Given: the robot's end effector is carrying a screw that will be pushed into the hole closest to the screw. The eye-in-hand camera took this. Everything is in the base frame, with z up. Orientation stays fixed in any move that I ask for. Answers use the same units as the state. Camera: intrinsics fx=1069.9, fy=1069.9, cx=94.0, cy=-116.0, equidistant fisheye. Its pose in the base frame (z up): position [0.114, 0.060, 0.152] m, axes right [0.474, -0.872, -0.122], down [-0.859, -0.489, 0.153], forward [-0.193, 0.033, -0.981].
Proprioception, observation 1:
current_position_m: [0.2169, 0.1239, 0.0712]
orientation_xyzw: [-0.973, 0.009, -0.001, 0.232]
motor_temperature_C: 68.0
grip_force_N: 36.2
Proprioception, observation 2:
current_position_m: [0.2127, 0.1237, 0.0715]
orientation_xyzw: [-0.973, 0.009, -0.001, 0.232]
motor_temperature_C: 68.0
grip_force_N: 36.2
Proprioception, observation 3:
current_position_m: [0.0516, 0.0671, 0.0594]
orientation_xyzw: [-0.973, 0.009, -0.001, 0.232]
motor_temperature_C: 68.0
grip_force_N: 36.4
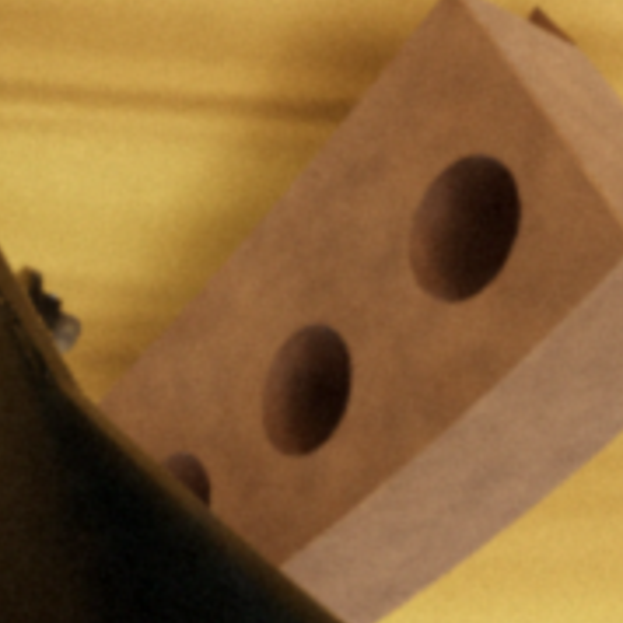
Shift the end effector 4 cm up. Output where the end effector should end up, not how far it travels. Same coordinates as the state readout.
[0.0516, 0.0671, 0.0994]
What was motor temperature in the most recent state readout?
68.0 C
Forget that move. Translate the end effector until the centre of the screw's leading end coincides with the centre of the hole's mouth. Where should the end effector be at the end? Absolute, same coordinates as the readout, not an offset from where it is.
[0.0550, 0.0400, 0.0537]
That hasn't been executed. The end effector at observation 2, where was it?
[0.2127, 0.1237, 0.0715]
